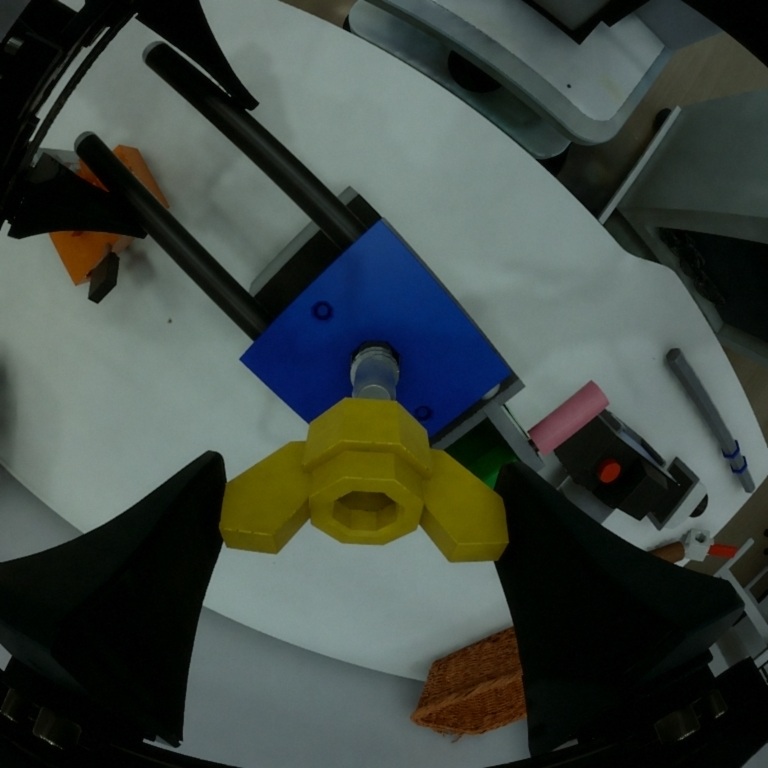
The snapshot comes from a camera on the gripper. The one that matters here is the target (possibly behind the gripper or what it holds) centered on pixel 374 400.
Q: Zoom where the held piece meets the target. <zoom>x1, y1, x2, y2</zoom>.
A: <zoom>310, 370, 560, 620</zoom>
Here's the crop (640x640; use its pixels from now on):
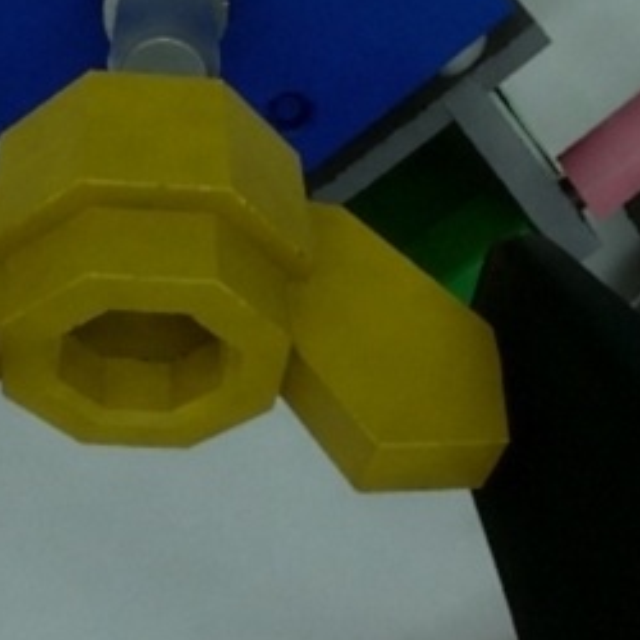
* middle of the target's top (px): x=164, y=79
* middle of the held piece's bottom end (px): x=145, y=188
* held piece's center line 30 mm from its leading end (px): x=141, y=398
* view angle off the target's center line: 26°
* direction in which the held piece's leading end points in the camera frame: [-0.02, -0.55, 0.83]
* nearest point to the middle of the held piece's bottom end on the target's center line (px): x=161, y=172
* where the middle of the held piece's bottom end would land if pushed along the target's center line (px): x=150, y=93
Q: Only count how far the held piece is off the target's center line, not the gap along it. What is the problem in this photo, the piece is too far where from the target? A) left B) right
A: A
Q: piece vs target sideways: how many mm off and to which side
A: 2 mm, left
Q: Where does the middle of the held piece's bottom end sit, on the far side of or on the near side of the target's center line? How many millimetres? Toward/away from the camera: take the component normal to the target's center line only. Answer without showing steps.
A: far side, 2 mm
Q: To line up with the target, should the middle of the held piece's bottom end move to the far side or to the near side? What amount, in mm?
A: near side, 2 mm
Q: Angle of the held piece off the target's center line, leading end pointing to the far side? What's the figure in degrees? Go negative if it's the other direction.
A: -10
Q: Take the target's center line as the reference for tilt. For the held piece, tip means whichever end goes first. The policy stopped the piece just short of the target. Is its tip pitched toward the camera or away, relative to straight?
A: Its tip is pitched toward the camera.
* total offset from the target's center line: 3 mm
